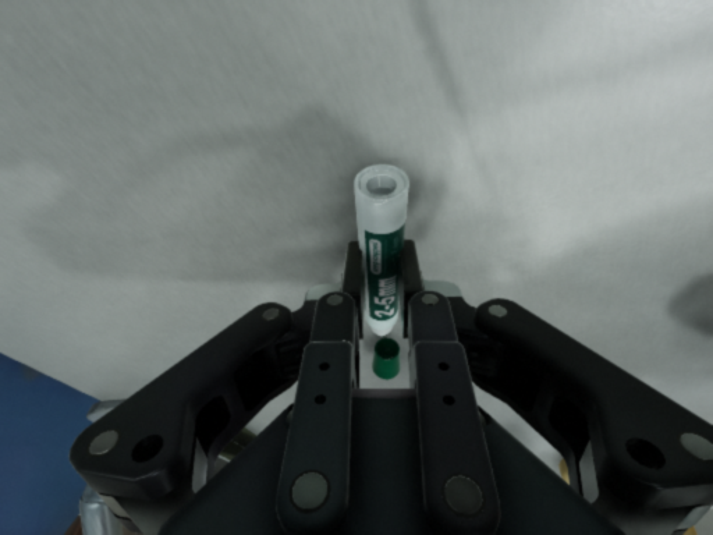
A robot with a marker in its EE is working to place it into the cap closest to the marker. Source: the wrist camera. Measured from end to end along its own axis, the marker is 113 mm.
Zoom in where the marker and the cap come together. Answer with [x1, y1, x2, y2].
[310, 250, 450, 390]
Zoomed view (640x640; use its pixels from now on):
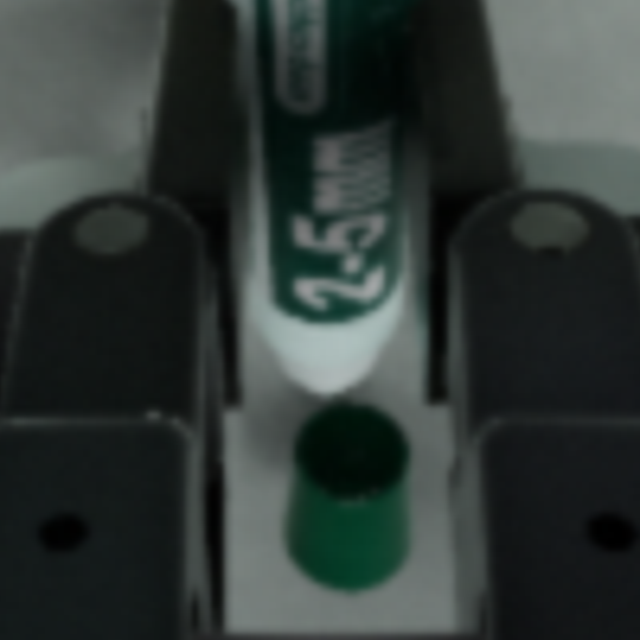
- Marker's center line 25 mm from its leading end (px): (333, 287)
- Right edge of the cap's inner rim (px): (402, 454)
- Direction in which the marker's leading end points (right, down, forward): [0.06, 0.59, 0.81]
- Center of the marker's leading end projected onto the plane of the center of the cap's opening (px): (331, 451)
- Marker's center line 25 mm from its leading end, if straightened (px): (336, 268)
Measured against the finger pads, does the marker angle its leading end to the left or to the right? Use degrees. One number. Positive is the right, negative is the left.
-1
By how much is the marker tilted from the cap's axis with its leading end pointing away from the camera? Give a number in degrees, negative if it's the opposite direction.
6
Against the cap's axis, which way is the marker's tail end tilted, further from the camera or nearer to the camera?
Nearer
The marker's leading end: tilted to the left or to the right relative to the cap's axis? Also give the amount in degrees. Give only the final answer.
0°
